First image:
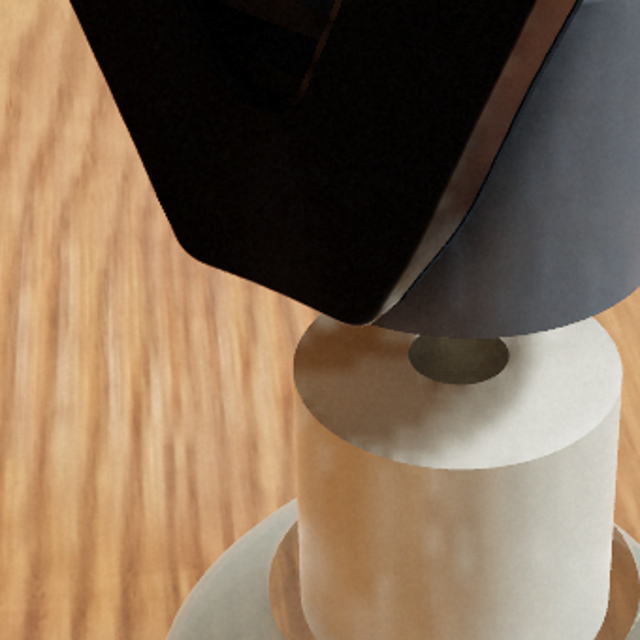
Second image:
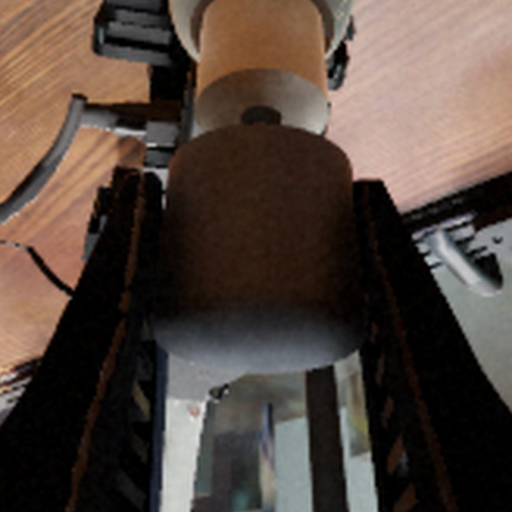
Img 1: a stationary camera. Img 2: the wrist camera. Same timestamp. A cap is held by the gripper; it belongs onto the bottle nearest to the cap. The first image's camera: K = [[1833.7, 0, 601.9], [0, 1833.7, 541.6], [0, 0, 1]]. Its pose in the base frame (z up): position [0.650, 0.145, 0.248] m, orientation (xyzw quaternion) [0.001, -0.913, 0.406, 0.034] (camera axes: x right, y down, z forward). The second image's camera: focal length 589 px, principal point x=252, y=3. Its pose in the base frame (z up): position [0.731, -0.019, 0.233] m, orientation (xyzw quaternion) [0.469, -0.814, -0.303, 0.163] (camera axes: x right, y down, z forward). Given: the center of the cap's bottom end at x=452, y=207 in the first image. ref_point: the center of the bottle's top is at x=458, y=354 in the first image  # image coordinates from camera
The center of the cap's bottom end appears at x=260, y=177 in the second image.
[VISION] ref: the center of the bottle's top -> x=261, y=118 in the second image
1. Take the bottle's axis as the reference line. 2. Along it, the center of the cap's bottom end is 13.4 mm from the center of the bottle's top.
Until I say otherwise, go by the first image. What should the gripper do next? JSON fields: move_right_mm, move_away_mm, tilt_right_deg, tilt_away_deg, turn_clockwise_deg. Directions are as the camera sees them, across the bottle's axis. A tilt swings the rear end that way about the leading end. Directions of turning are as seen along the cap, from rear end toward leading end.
{"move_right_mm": 0.6, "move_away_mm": -0.2, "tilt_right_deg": -3, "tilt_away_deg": 1, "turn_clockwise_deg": 0}
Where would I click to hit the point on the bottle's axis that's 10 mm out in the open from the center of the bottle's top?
x=460, y=247
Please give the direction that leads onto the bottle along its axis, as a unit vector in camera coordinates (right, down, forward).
[-0.06, 0.74, 0.67]
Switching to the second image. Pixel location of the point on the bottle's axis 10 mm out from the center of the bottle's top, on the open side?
x=261, y=162
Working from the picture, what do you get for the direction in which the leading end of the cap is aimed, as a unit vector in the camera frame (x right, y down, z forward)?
[0.01, -0.69, 0.73]
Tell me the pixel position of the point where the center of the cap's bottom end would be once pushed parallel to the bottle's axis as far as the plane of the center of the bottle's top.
x=260, y=116
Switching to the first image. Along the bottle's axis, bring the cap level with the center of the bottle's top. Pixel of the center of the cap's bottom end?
x=450, y=352
